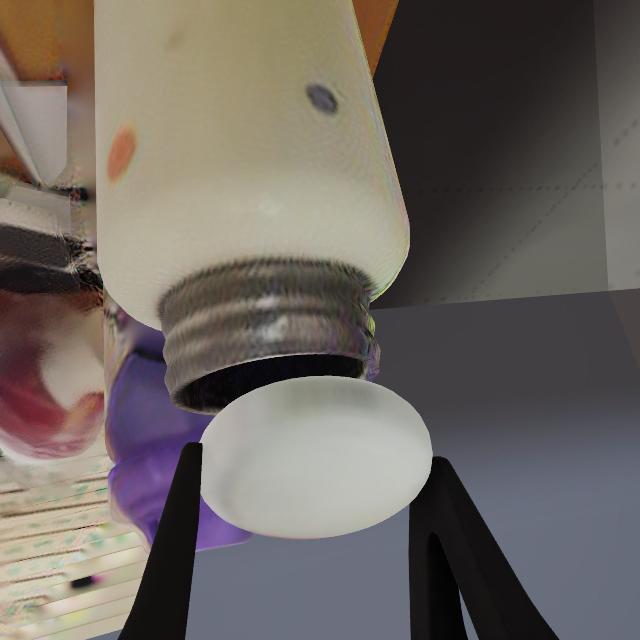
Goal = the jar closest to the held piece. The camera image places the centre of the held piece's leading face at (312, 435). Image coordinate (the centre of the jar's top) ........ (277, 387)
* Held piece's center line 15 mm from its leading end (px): (318, 497)
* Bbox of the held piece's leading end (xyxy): [209, 370, 412, 485]
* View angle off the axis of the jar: 74.3°
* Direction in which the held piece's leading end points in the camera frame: [-0.09, -0.71, 0.70]
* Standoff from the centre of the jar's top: 11.3 mm
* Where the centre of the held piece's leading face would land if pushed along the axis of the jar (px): (304, 387)

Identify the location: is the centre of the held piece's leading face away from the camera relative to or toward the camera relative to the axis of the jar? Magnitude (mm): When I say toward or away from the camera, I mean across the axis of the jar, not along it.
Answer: Away, 3.0 mm

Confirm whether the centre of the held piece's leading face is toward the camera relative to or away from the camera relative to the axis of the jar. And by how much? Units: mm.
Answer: Away, 3.0 mm

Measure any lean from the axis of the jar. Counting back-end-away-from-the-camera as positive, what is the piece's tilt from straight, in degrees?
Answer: -22.3 degrees

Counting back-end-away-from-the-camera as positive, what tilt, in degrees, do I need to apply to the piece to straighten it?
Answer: 22.3 degrees
